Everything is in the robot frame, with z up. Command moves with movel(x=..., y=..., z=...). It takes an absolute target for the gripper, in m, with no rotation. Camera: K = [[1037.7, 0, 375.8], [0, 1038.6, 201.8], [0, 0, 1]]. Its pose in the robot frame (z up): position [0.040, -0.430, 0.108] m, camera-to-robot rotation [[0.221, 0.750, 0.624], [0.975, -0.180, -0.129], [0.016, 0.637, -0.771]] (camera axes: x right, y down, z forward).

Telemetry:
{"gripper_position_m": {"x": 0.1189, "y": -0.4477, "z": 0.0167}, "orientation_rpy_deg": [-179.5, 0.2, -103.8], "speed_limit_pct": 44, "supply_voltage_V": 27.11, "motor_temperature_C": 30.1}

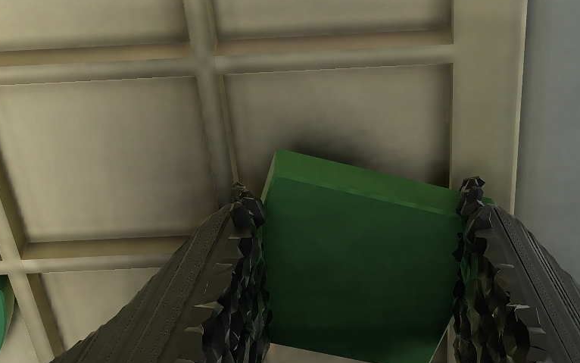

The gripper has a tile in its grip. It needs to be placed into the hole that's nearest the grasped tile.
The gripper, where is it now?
{"x": 0.1189, "y": -0.4477, "z": 0.0167}
